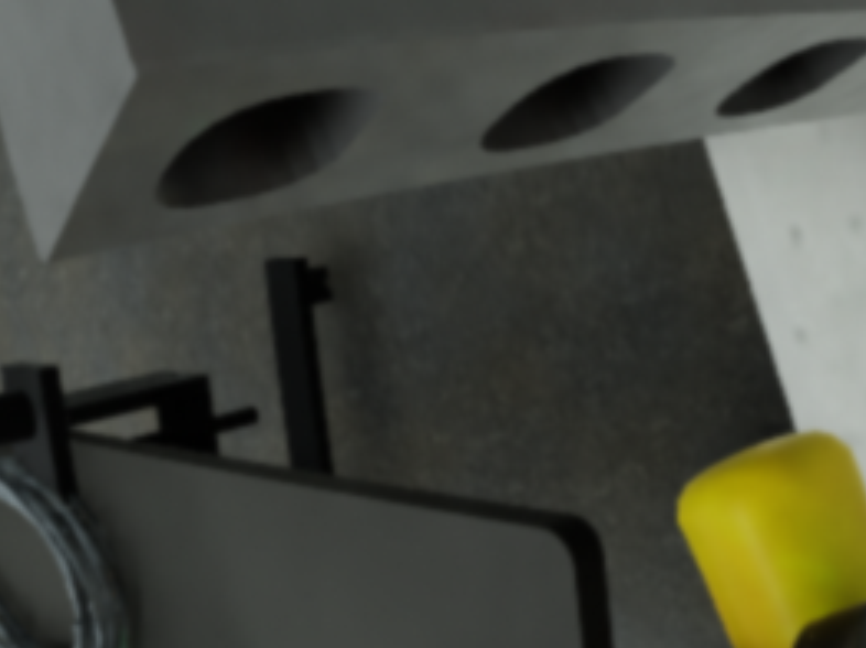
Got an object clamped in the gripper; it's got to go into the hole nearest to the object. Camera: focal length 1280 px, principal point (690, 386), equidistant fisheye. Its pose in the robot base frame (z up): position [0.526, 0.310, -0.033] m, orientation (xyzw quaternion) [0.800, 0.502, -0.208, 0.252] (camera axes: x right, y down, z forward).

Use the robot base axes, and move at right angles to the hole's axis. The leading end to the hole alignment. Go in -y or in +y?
+y

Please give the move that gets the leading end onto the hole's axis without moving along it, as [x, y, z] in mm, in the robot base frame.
[0.0, 1.4, 3.3]

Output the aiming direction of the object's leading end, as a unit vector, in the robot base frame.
[-1.00, 0.05, 0.06]

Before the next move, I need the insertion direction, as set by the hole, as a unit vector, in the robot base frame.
[-1.00, 0.00, 0.00]

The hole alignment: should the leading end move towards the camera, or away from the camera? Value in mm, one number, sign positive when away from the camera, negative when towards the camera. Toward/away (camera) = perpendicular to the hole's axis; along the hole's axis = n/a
-3.5

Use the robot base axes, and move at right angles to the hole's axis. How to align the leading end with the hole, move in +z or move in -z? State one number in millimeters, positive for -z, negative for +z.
-3.3

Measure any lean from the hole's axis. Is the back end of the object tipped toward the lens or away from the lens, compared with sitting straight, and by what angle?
Away from the lens, 5°

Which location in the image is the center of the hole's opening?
(578, 103)

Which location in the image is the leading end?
(748, 451)

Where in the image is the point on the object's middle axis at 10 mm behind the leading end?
(800, 568)

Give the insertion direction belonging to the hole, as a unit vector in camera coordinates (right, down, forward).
[-0.41, -0.91, 0.08]

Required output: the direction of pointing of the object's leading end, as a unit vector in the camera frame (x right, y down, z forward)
[-0.41, -0.91, 0.00]

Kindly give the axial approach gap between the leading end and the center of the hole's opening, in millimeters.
29.7 mm

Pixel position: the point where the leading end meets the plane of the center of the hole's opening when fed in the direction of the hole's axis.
(594, 111)

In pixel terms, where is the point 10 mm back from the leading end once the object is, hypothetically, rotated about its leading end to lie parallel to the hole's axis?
(801, 569)
